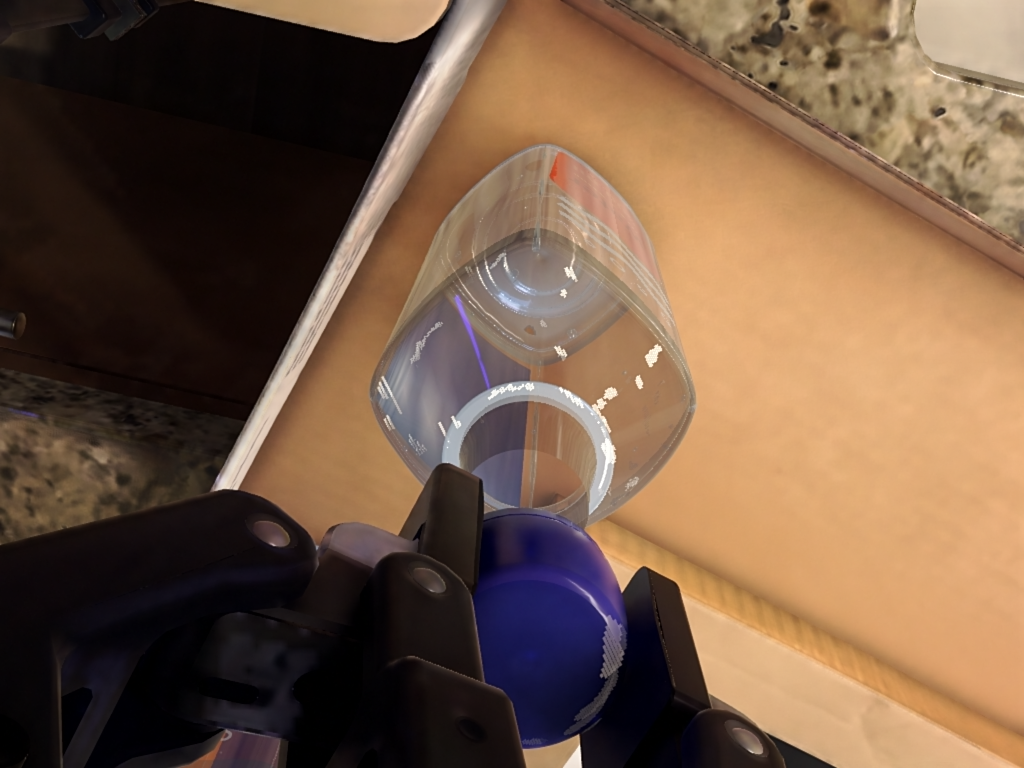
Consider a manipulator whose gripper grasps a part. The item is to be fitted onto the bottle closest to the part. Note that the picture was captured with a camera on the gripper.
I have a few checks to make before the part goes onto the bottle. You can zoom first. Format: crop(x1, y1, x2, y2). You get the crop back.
crop(300, 318, 750, 768)
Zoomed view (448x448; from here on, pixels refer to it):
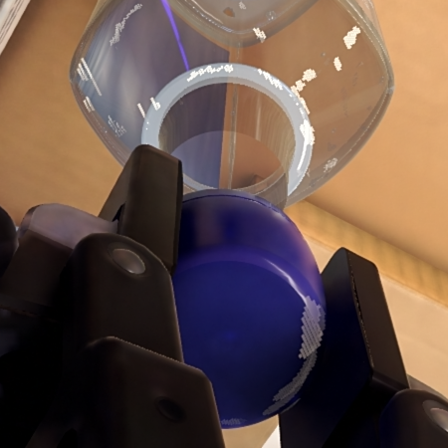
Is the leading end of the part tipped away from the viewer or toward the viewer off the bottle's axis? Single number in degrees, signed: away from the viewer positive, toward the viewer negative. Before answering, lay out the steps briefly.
If it were straight, the part would be seen about 33° from end-on
It's seen about 25° from end-on
Its back end leans 33 - 25 = 8° toward the viewer, so its leading end points away from the viewer
=> 8
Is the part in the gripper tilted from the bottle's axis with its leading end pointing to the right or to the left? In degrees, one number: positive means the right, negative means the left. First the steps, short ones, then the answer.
Leading end at (217, 275)
20 mm back along its center line: (224, 337)
If it were straight, that would be at (211, 355)
The difference has a component of 11.6 px to the right
At about 7.24 px/mm, that's 11.6 / 7.24 = 1.6 mm
Its back end leans asin(1.6 / 20) = 5° that way, so its leading end points to the left
=> -5
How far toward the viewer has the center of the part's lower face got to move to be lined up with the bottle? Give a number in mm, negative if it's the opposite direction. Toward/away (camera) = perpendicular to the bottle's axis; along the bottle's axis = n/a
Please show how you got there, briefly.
Leading end at (217, 275), bottle at (223, 189)
Gap along the axis ≈ 26.6 mm
Pushed straight on, it lands at (223, 192)
Its miss has a component of 2.7 px away from the viewer
Scale that way ≈ 4.93 px/mm
Offset = 2.7 / 4.93 = 0.5 mm
=> 0.5
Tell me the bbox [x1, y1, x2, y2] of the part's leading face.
[122, 185, 311, 360]
